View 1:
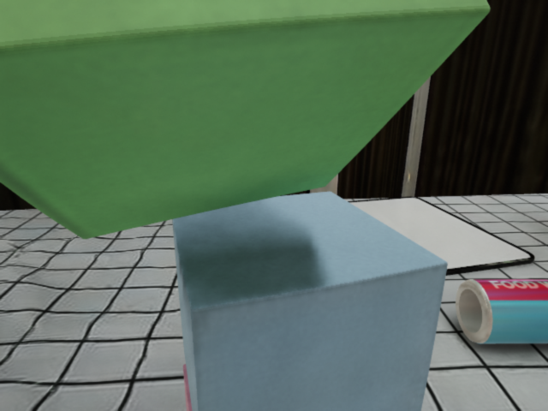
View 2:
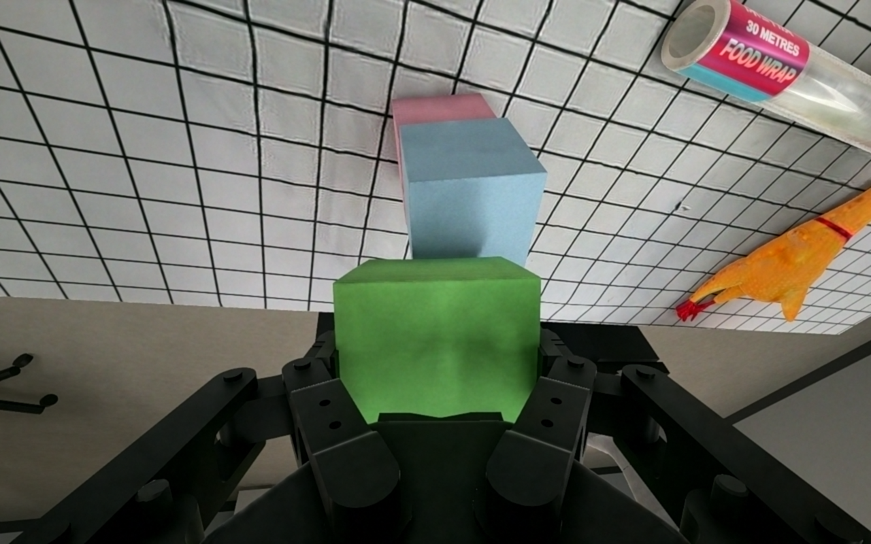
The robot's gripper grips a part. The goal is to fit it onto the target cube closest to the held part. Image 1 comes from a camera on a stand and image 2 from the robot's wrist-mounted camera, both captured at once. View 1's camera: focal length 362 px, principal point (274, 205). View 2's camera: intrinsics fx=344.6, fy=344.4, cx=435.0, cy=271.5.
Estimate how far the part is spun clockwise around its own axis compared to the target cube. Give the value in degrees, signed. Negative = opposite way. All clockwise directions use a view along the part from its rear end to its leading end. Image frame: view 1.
2
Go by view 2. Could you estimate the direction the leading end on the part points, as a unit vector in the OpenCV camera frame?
[-0.02, -0.15, 0.99]
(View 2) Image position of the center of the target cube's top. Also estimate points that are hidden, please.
(474, 235)
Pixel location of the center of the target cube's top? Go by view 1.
(285, 229)
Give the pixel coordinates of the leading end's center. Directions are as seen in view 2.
(436, 319)
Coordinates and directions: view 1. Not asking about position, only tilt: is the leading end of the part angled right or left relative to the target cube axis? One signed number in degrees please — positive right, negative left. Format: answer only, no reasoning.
15
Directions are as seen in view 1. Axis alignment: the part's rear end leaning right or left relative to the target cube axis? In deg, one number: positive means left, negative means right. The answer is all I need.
15
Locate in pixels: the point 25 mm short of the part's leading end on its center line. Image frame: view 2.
(437, 334)
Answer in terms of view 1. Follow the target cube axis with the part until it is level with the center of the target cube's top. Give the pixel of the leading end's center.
(229, 295)
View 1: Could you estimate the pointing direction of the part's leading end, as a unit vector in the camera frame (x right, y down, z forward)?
[0.27, 0.93, -0.24]
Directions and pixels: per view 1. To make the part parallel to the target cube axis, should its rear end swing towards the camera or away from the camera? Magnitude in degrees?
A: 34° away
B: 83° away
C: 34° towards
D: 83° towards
C
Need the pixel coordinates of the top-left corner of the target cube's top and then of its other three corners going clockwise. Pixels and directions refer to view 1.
(167, 205), (331, 190), (453, 262), (188, 312)
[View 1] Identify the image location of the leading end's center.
(224, 164)
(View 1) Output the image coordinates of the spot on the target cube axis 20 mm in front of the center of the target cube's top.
(286, 170)
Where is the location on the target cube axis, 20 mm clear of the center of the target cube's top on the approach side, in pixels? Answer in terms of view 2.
(482, 259)
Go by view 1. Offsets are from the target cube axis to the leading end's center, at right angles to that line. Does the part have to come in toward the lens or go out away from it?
out
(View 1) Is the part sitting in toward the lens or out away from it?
in
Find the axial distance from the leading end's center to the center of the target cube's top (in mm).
30.7
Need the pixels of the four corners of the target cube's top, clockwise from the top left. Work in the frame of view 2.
(406, 183), (549, 172), (524, 273), (414, 285)
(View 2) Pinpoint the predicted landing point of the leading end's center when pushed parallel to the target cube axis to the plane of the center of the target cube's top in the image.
(429, 280)
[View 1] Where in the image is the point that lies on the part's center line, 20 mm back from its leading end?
(201, 80)
